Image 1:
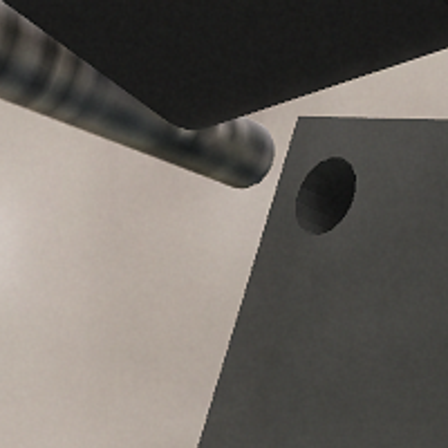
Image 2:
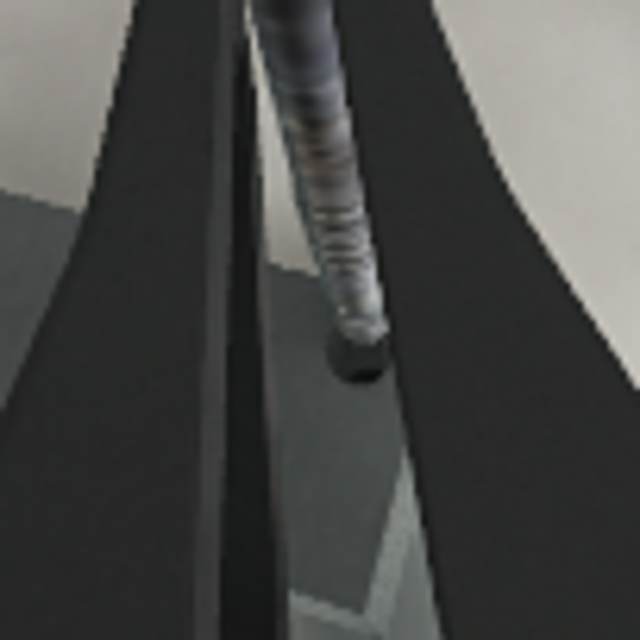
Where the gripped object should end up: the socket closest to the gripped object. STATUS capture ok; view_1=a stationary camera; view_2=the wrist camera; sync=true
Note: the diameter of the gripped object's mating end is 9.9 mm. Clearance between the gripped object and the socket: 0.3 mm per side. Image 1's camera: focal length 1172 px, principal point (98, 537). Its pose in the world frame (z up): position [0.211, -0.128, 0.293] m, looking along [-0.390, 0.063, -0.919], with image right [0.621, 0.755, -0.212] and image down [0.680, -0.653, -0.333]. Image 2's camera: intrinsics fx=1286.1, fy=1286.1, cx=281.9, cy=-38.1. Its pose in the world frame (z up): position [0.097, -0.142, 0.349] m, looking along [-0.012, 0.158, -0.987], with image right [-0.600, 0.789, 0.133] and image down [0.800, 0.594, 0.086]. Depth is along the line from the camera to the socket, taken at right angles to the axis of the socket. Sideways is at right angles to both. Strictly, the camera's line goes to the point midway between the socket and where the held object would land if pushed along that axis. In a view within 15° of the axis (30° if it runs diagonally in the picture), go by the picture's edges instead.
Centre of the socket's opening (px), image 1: (324, 196)
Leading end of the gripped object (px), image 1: (256, 160)
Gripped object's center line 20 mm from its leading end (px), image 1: (137, 107)
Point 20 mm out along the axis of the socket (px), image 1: (219, 147)
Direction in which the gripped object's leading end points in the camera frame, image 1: [0.80, 0.13, 0.58]
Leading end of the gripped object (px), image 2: (363, 317)
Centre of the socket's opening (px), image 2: (358, 351)
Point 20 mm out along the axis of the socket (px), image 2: (347, 314)
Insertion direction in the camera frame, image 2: [0.13, 0.52, 0.84]
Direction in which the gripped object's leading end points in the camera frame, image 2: [0.12, 0.56, 0.82]
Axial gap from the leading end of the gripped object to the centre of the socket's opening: 11 mm
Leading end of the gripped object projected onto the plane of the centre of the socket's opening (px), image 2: (369, 338)
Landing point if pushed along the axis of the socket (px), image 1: (314, 187)
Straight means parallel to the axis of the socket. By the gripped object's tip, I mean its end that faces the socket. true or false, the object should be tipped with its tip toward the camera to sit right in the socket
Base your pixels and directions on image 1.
false
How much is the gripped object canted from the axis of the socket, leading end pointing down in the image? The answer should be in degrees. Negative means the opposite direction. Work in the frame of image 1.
-1
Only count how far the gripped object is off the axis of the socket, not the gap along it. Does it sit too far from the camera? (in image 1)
Yes.
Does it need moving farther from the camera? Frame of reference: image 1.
No.
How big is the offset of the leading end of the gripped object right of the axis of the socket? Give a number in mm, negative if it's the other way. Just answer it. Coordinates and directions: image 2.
2
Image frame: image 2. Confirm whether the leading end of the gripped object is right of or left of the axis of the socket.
Right
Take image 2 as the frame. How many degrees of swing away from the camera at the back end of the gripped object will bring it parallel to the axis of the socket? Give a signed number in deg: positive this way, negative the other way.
-2
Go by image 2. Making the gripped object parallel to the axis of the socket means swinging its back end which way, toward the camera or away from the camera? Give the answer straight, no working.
Toward
